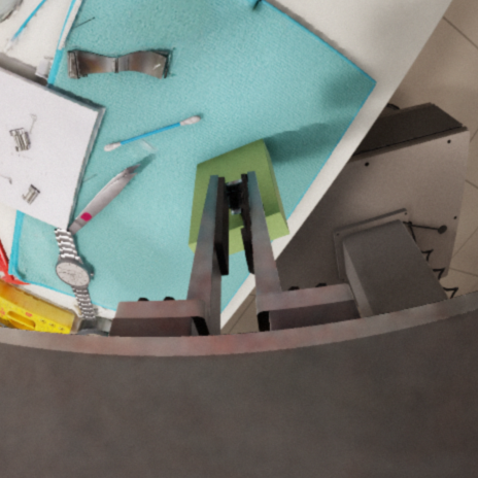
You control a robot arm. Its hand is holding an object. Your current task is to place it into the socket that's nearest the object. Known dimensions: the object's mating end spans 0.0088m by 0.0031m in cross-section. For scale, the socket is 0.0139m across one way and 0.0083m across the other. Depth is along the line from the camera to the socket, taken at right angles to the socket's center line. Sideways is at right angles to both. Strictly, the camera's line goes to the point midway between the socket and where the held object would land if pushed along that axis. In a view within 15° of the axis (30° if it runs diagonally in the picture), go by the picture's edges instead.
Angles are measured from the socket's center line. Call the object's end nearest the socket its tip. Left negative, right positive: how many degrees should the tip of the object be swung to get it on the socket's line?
10°
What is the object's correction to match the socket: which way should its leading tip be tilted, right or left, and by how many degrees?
Right, 10 degrees
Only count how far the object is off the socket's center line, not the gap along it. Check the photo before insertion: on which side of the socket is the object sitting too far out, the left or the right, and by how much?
The left, 5.6 mm
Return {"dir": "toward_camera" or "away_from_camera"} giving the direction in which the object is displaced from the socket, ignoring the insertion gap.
{"dir": "toward_camera"}
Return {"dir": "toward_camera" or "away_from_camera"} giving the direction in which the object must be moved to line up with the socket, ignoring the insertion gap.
{"dir": "away_from_camera"}
